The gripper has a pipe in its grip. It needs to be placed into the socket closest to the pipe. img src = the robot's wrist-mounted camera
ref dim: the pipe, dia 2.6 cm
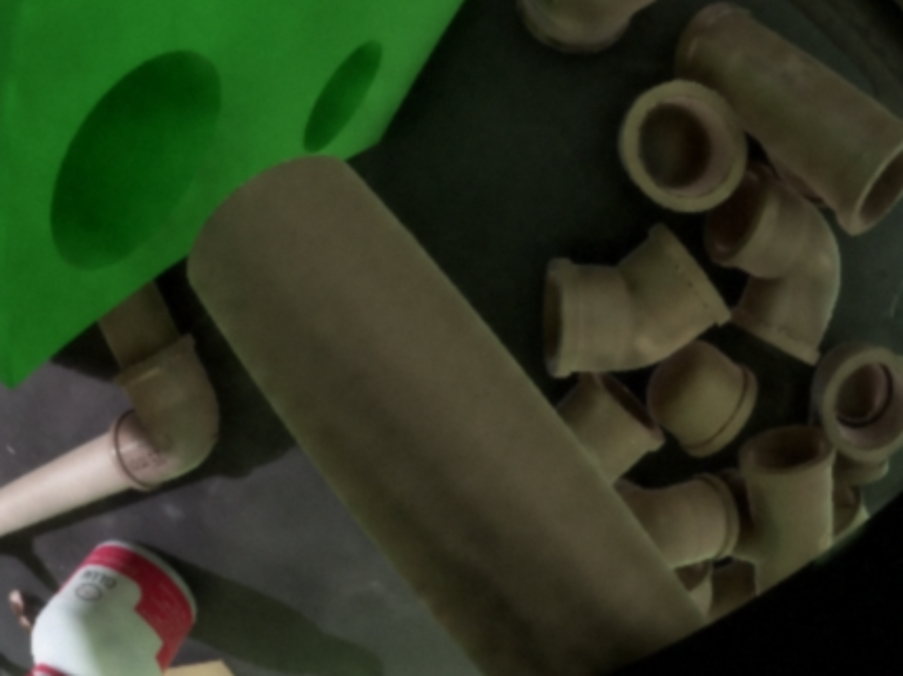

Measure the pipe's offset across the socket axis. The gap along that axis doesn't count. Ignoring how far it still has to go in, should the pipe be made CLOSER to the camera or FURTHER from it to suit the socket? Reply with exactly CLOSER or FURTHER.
CLOSER
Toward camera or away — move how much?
12 mm toward the camera.
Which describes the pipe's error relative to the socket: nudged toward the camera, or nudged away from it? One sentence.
It's nudged away from the camera.
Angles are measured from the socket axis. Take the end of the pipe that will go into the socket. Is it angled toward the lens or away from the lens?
Away from the lens
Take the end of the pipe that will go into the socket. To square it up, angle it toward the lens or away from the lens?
Toward the lens
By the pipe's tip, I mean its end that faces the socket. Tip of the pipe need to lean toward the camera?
Yes
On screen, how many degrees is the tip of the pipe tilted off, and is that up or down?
18°, up
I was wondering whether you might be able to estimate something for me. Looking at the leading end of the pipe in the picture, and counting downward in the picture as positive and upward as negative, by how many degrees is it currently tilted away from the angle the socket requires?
-18°
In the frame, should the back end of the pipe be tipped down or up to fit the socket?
up
